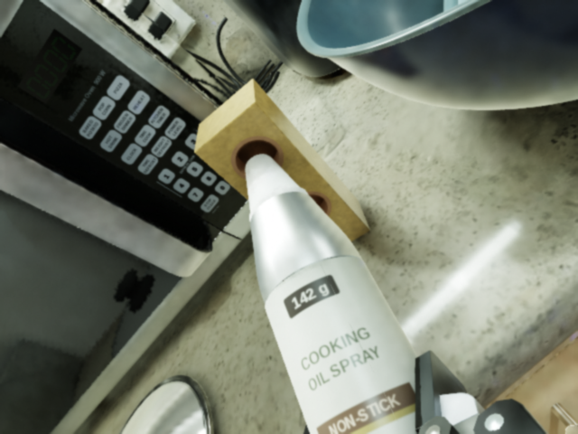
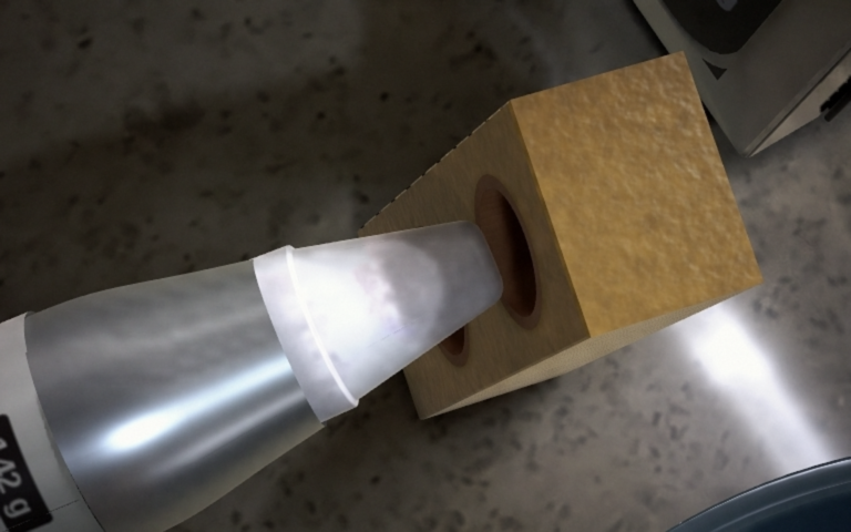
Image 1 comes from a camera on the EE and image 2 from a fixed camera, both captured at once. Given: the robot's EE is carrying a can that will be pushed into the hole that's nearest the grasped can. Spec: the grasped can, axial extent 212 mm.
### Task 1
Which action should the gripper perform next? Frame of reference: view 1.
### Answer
Tilt the can's rear end 15° left and 14° closer to the camera, pivoting on its leading end. Then guide it straight in.
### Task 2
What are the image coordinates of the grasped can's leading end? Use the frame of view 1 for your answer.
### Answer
[258, 162]
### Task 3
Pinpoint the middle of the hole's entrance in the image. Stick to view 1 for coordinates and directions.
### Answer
[257, 159]
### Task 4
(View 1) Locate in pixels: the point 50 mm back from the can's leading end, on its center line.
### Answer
[286, 223]
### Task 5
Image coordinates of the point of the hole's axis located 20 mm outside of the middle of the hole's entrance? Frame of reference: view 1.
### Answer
[258, 177]
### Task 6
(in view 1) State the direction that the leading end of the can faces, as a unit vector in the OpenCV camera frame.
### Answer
[-0.35, -0.75, 0.56]
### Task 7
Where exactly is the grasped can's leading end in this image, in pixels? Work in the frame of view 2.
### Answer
[492, 256]
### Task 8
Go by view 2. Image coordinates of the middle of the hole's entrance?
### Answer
[507, 252]
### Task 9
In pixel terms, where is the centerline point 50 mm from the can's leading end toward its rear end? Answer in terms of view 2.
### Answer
[268, 348]
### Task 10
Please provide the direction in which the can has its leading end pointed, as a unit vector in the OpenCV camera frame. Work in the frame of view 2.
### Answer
[0.92, -0.38, -0.04]
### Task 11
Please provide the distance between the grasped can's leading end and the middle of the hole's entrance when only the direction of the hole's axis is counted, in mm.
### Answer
3 mm
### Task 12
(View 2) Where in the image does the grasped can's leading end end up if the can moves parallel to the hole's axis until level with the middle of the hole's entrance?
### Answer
[506, 252]
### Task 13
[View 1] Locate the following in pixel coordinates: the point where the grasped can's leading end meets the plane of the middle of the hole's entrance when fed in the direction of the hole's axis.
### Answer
[257, 160]
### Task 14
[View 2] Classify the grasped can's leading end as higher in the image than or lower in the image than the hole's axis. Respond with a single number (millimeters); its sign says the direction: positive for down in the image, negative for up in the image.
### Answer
0
